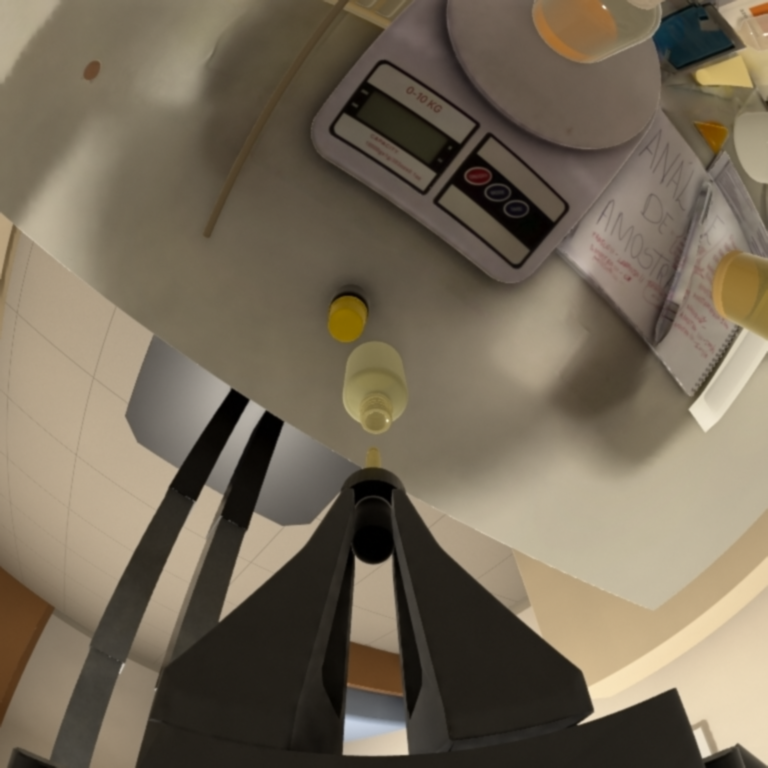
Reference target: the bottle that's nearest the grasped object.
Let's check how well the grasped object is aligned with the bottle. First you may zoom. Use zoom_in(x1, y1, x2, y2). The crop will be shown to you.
zoom_in(310, 370, 420, 480)
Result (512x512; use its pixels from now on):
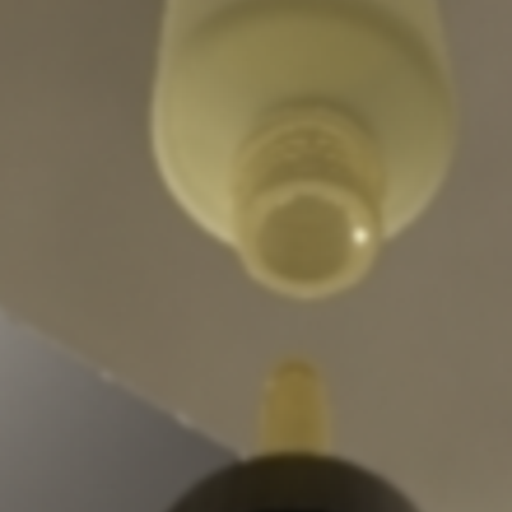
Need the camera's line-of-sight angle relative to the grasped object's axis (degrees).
16
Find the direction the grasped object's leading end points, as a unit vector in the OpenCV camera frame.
[-0.03, -0.10, 1.00]
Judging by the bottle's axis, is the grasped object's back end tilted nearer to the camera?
yes
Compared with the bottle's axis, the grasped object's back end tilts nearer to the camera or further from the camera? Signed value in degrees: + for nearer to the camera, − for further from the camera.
21
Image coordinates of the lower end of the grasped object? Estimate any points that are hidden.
[295, 377]
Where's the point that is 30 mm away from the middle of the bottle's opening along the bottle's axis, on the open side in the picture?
[312, 394]
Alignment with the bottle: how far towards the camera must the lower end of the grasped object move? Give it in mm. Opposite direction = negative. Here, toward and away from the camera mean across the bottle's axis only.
5.6
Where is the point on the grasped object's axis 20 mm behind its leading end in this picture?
[294, 432]
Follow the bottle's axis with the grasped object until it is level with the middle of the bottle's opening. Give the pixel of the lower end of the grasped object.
[293, 279]
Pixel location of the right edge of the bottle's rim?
[356, 238]
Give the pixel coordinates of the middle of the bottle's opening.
[308, 239]
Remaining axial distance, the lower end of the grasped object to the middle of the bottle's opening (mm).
19.5 mm
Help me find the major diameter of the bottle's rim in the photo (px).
96
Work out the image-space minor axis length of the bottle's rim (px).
81
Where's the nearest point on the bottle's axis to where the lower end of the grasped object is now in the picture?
[310, 335]
